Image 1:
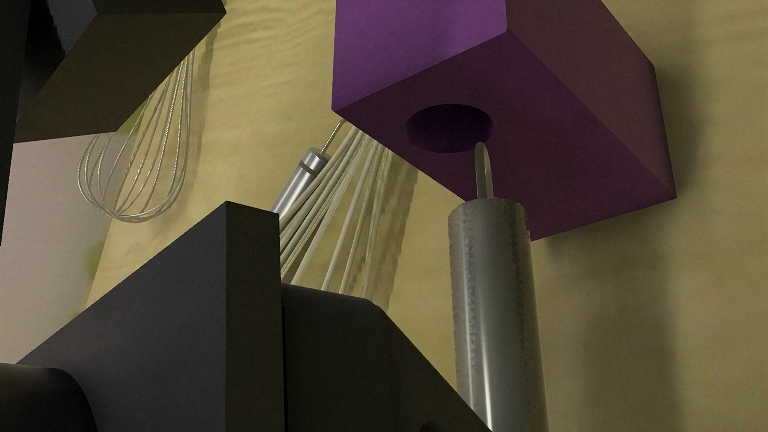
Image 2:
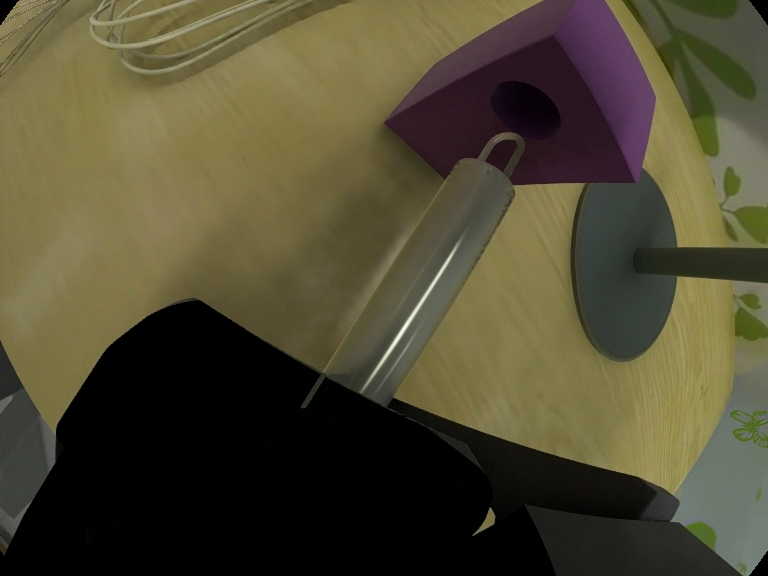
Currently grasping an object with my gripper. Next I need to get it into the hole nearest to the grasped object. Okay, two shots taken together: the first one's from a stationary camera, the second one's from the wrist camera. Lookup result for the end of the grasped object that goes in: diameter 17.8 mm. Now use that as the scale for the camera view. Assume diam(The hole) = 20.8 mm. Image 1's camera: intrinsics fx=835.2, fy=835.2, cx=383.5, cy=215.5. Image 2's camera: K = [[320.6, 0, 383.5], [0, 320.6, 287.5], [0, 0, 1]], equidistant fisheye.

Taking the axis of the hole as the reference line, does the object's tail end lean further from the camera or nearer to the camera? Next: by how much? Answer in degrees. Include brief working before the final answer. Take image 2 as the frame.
Leading end at [512, 133]
50 mm back along its center line: [425, 280]
If it were straight, that would be at [422, 277]
The difference has a component of 0.4 px further from the camera
At about 0.62 px/mm, that's 0.4 / 0.62 = 0.6 mm
Its tail end leans asin(0.6 / 50) = 1° that way, so its leading end points nearer to the camera
Answer: further, 1°

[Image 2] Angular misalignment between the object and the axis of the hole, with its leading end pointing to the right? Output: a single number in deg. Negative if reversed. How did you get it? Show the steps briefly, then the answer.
Leading end at [512, 133]
50 mm back along its center line: [425, 280]
If it were straight, that would be at [422, 277]
The difference has a component of 3.8 px to the right
At about 4.16 px/mm, that's 3.8 / 4.16 = 0.9 mm
Its tail end leans asin(0.9 / 50) = 1° that way, so its leading end points to the left
Answer: -1

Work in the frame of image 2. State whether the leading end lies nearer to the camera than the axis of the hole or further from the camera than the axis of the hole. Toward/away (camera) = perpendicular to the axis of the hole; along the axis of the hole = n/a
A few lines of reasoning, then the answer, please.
Image 2: leading end at [512, 133], hole at [524, 111]
Image 1: leading end at [481, 145], hole at [449, 129]
Let g be the gap along the axis, d the offset away from image 2's camera, and s the offset to the right in image 2
s ≈ 0.2 mm
In image 2 it looks 7.6 mm out along the axis: 0.73 g + 0.69 d = 7.6
In image 1 it looks 7.5 mm across the axis (right is positive): 0.9 d + 0.43 s = 7.5
Solving: g = 2.6 mm, d = 8.2 mm
Answer: further
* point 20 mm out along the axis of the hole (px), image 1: [451, 205]
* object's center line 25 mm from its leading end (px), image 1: [489, 241]
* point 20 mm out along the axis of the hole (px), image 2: [494, 161]
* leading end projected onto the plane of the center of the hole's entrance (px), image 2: [516, 127]
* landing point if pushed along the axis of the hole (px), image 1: [481, 136]

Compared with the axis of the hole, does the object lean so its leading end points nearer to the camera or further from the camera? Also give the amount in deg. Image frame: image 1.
further, 1°

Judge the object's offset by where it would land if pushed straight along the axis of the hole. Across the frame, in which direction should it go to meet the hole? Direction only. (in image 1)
left

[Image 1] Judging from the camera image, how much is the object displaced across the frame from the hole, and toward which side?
7.4 mm toward the right
